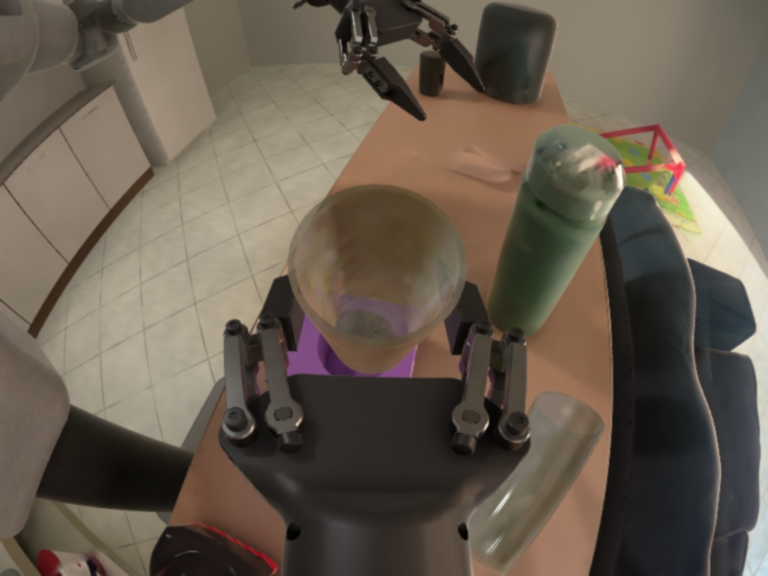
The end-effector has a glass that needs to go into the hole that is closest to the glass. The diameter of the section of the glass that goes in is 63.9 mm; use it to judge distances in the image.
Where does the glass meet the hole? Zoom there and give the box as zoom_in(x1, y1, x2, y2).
zoom_in(180, 50, 520, 390)
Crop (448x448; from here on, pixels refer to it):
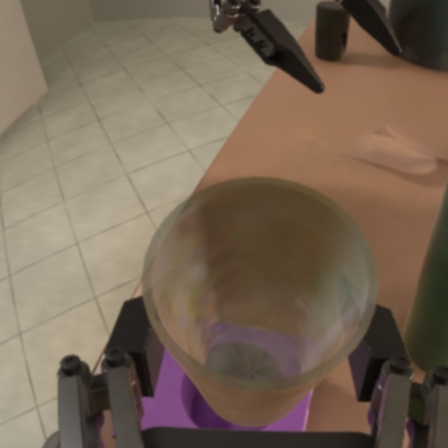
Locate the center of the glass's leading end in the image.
(252, 374)
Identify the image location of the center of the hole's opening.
(233, 388)
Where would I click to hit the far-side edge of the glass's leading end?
(243, 325)
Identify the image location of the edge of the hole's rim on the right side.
(285, 378)
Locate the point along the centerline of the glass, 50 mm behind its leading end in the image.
(254, 351)
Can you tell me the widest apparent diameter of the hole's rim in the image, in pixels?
105 px
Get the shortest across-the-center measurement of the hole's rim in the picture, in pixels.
95 px
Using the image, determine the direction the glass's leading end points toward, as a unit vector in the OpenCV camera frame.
[-0.05, 0.36, 0.93]
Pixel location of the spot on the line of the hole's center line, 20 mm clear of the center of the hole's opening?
(229, 373)
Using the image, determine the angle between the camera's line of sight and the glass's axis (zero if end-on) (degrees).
13 degrees
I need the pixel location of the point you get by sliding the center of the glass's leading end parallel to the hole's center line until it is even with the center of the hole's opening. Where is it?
(254, 389)
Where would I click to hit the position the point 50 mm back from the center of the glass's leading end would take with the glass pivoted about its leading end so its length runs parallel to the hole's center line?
(246, 329)
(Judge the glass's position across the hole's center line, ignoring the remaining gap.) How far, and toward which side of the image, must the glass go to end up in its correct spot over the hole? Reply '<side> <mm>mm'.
left 13mm
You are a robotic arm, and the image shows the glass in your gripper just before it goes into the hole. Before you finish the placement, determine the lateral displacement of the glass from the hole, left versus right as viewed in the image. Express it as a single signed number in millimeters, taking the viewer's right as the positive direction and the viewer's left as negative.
+13 mm
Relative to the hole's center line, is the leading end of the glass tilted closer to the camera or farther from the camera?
Farther
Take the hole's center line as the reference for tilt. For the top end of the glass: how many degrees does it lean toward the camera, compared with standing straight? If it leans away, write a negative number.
+14°
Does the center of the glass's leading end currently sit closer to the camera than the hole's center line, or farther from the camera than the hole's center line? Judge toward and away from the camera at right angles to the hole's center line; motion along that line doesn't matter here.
Closer
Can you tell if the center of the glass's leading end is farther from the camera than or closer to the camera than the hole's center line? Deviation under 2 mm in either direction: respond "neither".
Closer
